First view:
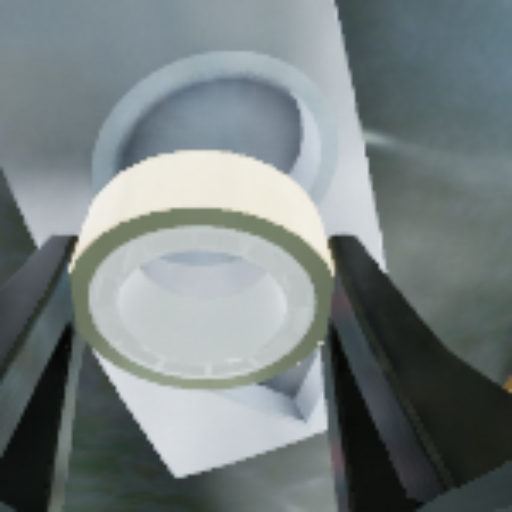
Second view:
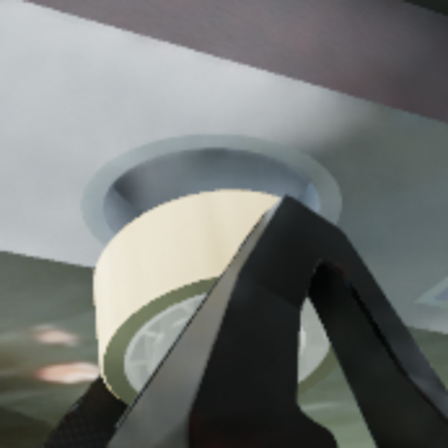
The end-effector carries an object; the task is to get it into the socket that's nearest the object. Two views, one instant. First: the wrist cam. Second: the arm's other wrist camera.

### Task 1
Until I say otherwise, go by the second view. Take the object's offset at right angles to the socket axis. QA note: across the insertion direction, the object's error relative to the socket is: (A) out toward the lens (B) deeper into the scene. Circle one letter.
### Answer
A

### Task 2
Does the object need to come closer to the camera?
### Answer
No.

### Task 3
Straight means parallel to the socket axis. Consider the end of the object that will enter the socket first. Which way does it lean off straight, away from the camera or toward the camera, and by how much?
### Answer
Away from the camera, 11°

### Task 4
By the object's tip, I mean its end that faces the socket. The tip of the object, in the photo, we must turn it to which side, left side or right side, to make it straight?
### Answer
right
